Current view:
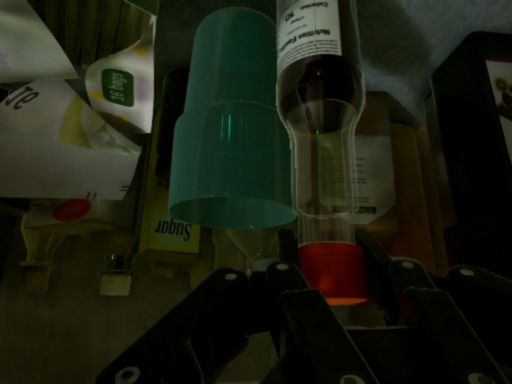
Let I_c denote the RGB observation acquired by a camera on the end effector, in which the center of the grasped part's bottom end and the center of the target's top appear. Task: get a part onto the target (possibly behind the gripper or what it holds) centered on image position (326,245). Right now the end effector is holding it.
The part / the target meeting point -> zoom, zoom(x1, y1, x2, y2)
zoom(290, 210, 390, 310)
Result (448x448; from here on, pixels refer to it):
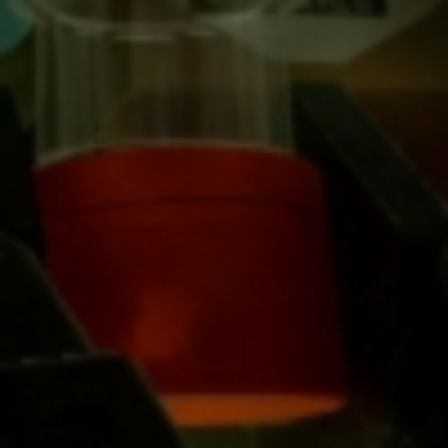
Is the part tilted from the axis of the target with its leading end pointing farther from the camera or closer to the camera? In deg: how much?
Farther, 5°
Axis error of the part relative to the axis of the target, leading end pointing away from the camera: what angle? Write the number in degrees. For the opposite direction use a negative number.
+5
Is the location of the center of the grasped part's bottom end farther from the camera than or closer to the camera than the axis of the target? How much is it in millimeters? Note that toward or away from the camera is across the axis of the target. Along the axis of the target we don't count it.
Unclear from this view: probably between 7 mm closer and 6 mm farther. A closer look or another angle would help.
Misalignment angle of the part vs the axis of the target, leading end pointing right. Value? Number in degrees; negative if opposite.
-3
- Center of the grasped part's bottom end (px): (160, 183)
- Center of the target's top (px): (163, 160)
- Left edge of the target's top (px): (36, 162)
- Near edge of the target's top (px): (162, 139)
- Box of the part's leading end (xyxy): [7, 142, 319, 217]
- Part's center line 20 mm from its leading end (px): (179, 385)
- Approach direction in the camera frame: [0.02, -0.95, 0.31]
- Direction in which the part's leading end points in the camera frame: [-0.01, -0.92, 0.40]
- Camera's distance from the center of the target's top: 16.3 cm
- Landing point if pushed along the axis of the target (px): (159, 160)
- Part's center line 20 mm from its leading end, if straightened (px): (169, 386)
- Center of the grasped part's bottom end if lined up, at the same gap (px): (164, 183)
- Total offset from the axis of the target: 1 mm
